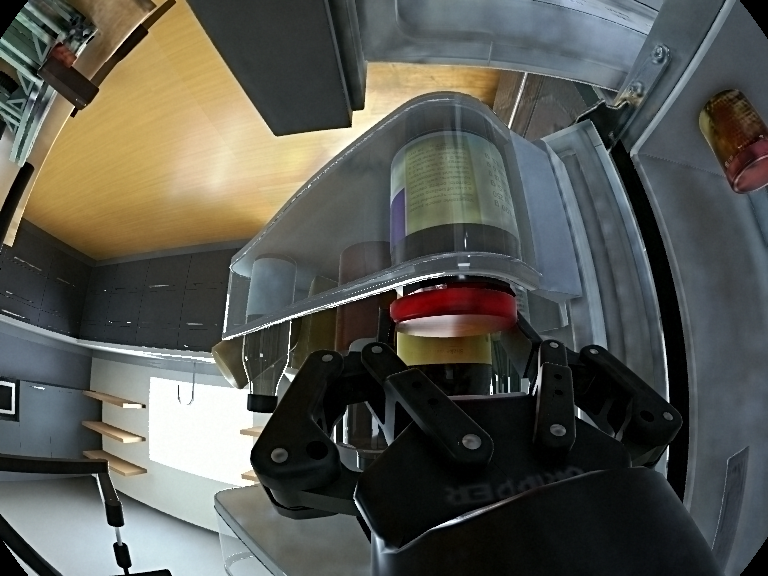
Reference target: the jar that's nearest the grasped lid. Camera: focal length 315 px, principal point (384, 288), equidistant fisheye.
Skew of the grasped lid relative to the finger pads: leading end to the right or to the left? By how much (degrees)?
1° right
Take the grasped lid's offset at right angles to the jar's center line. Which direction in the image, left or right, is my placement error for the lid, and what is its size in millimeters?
Left, 3.1 mm
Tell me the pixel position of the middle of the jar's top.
(459, 301)
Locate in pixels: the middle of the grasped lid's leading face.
(453, 306)
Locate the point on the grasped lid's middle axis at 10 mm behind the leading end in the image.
(453, 326)
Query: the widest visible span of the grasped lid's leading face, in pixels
126
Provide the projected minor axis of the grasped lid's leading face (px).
32
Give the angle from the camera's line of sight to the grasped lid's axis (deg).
76
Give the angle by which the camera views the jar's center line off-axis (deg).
75
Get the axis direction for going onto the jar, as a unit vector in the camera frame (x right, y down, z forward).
[0.00, -0.95, 0.31]
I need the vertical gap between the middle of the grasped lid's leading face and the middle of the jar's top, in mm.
1.7
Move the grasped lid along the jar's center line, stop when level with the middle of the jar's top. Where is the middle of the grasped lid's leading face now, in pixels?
(453, 303)
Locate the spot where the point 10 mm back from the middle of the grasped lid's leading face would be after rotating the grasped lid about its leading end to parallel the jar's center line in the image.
(454, 326)
